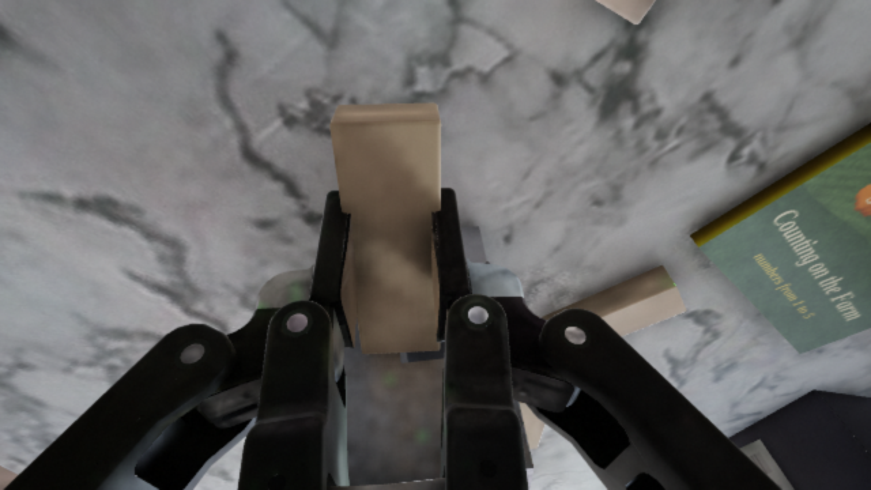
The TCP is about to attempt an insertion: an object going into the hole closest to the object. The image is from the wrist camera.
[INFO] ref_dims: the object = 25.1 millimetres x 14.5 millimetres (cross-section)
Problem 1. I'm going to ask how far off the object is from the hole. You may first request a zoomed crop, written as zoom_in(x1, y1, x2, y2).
zoom_in(170, 70, 590, 490)
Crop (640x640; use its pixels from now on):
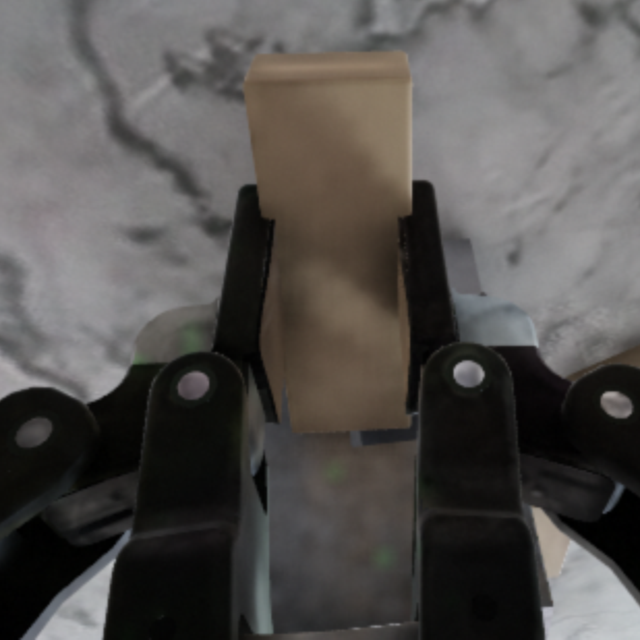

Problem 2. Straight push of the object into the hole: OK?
No. Tilt the object's rear end 6.0 degrees left and 8.4 degrees towards the camera, pivoting on its leading end. Shift the object 1.21 cm right. Then guide it straight in.
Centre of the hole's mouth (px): [408, 410]
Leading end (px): [351, 407]
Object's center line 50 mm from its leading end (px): [338, 207]
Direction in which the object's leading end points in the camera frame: [0.00, 0.83, 0.56]
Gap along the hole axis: 0.46 cm
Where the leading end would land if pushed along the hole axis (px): [354, 419]
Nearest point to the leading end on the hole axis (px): [406, 397]
